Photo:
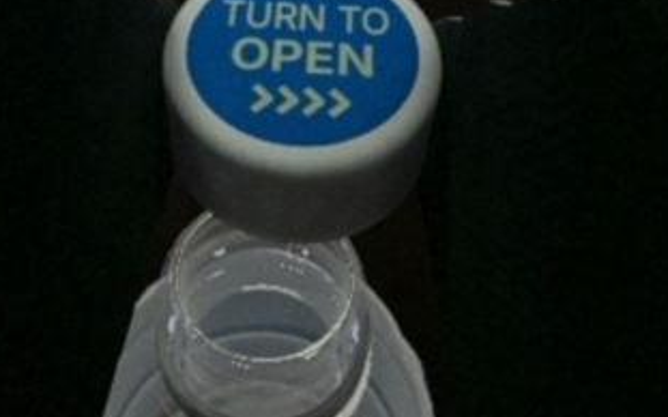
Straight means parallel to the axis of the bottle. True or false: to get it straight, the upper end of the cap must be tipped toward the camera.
False
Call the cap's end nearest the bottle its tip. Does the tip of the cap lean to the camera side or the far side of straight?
It leans to the far side, by 5°.
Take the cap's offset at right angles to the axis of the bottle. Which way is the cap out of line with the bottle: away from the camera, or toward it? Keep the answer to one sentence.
It is out of line away from the camera.
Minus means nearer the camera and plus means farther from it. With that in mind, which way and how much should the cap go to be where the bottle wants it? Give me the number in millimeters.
-10.2 mm
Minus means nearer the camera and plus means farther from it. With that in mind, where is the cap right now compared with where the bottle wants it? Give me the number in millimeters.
+10.2 mm
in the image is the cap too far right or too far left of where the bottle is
too far right
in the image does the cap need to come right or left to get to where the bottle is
left
